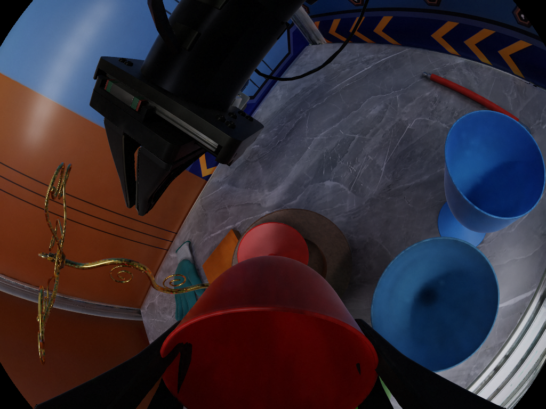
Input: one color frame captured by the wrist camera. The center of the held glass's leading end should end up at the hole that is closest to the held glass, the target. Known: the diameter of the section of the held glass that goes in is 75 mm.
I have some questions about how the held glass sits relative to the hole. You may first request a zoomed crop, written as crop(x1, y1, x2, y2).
crop(70, 79, 400, 409)
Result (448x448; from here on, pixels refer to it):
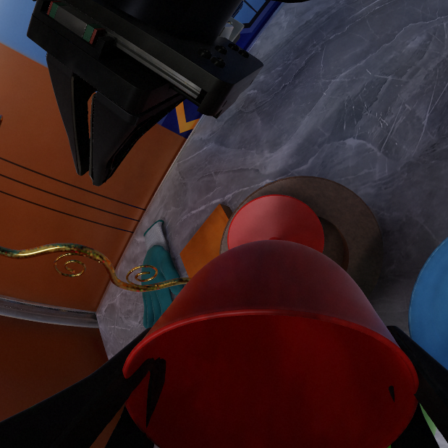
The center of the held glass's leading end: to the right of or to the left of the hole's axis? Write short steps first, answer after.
Leading end at (275, 241), hole at (303, 260)
Gap along the axis ≈ 14.8 mm
Pushed straight in, it lands at (275, 237)
Its miss has a component of 27.7 px to the left
Scale that way ≈ 1.21 px/mm
Offset = 27.7 / 1.21 = 22.9 mm
Final answer: left
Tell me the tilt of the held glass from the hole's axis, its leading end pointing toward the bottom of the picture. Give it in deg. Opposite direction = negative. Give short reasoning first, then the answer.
Leading end at (275, 241)
50 mm back along its center line: (274, 267)
If it were straight, that would be at (275, 260)
The difference has a component of 7.5 px toward the bottom of the picture
At about 1.55 px/mm, that's 7.5 / 1.55 = 4.8 mm
Its back end leans asin(4.8 / 50) = 6° that way, so its leading end points toward the top of the picture
Final answer: -6
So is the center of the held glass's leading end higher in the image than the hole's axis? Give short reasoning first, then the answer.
Leading end at (275, 241), hole at (303, 260)
Gap along the axis ≈ 14.8 mm
Pushed straight in, it lands at (275, 237)
Its miss has a component of 22.8 px toward the top of the picture
Scale that way ≈ 1.16 px/mm
Offset = 22.8 / 1.16 = 19.7 mm
Final answer: yes
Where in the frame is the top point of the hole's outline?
(303, 214)
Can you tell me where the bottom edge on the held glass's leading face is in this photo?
(275, 284)
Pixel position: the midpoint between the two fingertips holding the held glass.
(271, 346)
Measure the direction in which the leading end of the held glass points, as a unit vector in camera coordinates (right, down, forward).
[0.01, -0.08, 1.00]
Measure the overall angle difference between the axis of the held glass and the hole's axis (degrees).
6
